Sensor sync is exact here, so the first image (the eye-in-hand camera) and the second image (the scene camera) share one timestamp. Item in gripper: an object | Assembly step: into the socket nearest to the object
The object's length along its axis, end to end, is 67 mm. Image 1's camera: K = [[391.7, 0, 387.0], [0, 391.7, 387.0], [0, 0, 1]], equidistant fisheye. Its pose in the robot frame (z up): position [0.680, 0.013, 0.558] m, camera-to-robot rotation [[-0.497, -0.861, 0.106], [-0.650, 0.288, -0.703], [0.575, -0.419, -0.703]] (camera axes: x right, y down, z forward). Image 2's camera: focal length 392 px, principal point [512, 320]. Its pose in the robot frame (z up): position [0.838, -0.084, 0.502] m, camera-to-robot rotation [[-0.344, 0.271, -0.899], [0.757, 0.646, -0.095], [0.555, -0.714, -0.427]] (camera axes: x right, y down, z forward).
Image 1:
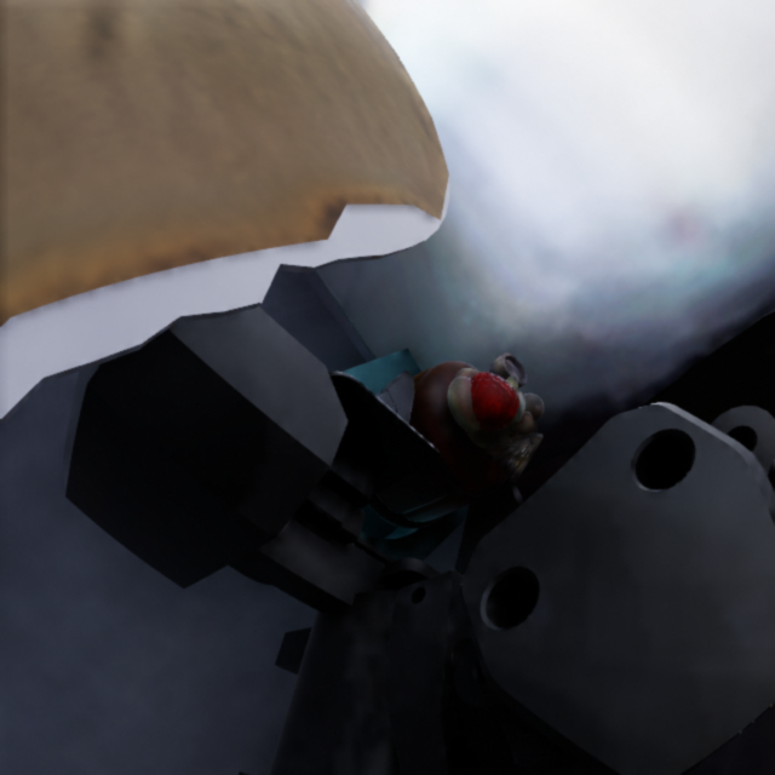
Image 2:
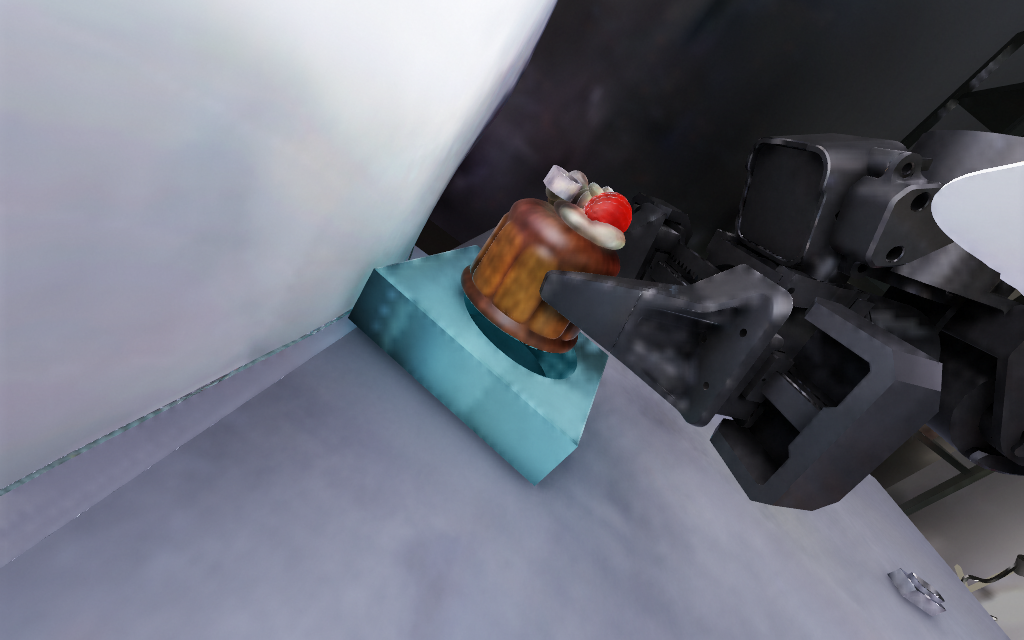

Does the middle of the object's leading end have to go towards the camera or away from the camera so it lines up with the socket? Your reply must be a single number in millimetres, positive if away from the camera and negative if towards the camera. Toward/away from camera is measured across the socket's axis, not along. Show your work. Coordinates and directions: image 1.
Image 1: leading end at [402, 459], socket at [385, 465]
Image 2: leading end at [518, 308], socket at [522, 325]
Let g be the gap along the axis, d the offset away from image 1's camera, and s the offset downward in image 1
s ≈ 0.8 mm
In image 1 it looks 8.2 mm out along the axis: 0.63 g + 0.77 d = 8.2
In image 2 it looks 4.8 mm out along the axis: 0.91 g + 0.07 d + 0.42 s = 4.8
Solving: g = 4.4 mm, d = 7.1 mm
Final answer: -7.1

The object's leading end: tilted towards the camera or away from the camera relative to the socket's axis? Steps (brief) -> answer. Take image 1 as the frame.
Leading end at [402, 459]
50 mm back along its center line: [492, 416]
If it were straight, that would be at [487, 418]
The difference has a component of 5.7 px away from the camera
At about 1.54 px/mm, that's 5.7 / 1.54 = 3.7 mm
Its rear end leans asin(3.7 / 50) = 4° that way, so its leading end points towards the camera
Final answer: towards
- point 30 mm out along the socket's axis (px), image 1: [430, 444]
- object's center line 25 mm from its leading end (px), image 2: [546, 266]
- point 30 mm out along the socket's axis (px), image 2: [561, 277]
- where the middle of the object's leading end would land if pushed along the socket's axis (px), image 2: [513, 315]
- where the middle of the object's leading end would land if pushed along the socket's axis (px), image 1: [397, 462]

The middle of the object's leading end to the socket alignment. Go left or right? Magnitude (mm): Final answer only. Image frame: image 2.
6.7 mm right

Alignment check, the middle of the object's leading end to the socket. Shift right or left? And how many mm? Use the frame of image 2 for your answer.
6.7 mm right
